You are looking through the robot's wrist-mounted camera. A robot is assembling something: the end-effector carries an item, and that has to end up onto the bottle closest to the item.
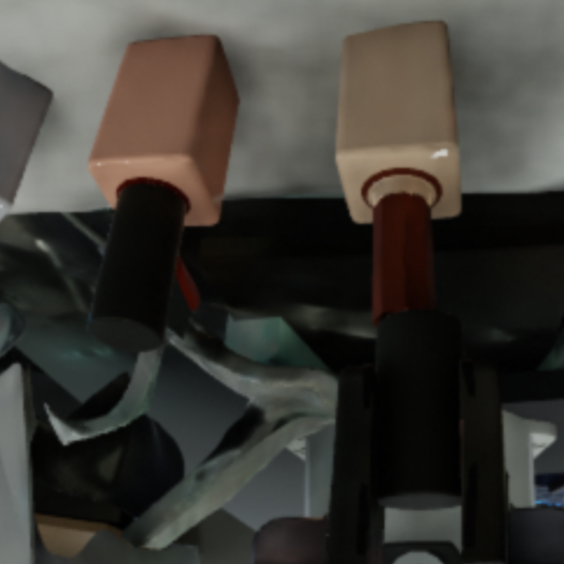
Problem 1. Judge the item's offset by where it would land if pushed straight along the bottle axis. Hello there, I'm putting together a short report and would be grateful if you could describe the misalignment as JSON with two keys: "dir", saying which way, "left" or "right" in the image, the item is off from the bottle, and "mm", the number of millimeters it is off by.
{"dir": "right", "mm": 3.1}
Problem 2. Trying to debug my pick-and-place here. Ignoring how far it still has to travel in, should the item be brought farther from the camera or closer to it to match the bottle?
Farther
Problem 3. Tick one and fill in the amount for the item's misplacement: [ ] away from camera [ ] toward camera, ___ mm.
Toward camera, 3.2 mm
